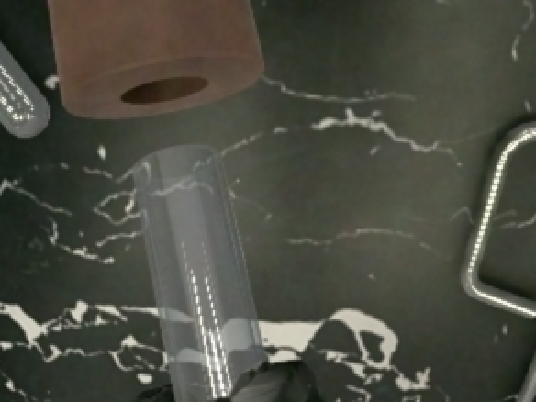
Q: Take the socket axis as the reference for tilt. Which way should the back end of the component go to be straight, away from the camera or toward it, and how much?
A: Away from the camera, 14 degrees.
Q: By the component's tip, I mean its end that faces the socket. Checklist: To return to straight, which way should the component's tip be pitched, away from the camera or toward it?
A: The tip should be pitched 14° toward the camera.
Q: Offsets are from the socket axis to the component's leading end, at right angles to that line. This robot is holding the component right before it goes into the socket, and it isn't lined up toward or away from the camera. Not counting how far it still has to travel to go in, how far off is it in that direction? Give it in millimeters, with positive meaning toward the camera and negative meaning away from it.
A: +4.5 mm
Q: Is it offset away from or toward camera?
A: Toward
